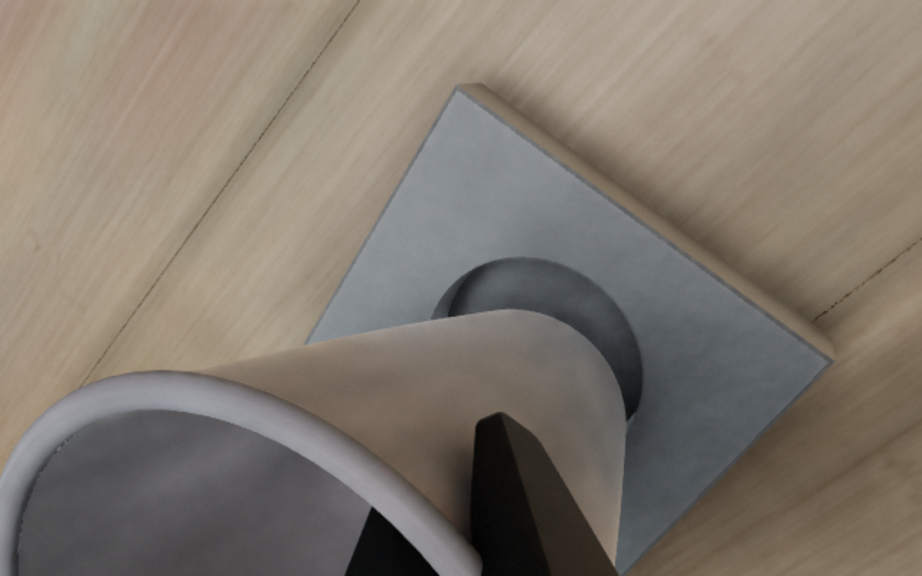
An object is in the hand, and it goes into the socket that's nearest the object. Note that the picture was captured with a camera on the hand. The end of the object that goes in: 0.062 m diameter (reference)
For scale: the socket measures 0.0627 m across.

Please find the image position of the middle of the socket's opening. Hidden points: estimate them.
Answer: (528, 367)
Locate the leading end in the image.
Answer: (525, 406)
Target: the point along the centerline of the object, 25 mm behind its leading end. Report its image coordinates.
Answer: (489, 445)
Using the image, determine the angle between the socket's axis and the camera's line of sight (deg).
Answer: 26°
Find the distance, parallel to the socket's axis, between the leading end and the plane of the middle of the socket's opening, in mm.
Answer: 6.8 mm
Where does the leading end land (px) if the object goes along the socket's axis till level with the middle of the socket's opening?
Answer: (532, 397)
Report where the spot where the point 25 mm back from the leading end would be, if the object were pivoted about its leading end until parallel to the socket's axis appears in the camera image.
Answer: (494, 445)
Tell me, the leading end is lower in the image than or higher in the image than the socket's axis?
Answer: Lower
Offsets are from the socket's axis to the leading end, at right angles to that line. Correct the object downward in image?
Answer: No
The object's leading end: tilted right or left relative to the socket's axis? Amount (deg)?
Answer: Right, 3°
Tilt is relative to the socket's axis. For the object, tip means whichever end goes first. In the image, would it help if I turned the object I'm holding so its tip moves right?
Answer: No
